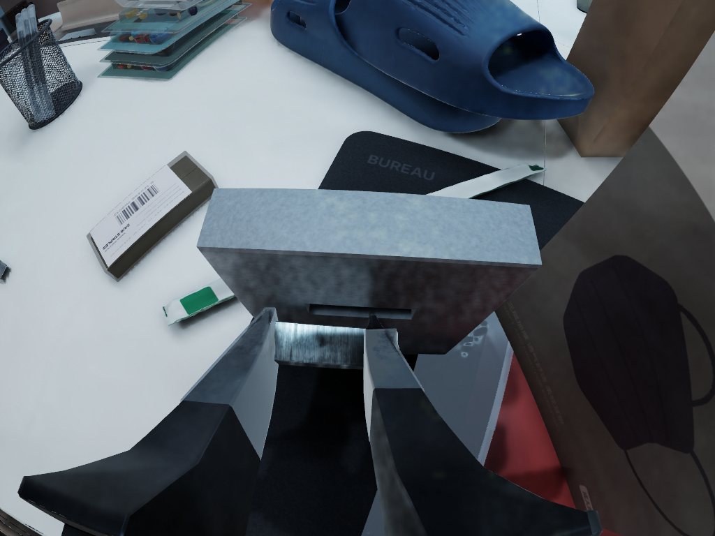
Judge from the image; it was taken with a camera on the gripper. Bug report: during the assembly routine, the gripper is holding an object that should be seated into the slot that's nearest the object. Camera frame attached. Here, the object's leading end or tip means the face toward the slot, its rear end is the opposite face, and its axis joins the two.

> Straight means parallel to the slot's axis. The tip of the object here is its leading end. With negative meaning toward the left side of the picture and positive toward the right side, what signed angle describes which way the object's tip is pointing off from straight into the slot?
-2°

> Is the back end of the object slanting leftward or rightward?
It slants rightward.

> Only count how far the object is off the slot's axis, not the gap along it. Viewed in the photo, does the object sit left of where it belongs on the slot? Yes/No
Yes

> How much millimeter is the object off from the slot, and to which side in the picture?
13.0 mm to the left

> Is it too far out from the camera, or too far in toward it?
Too far out from the camera, 3.1 mm.
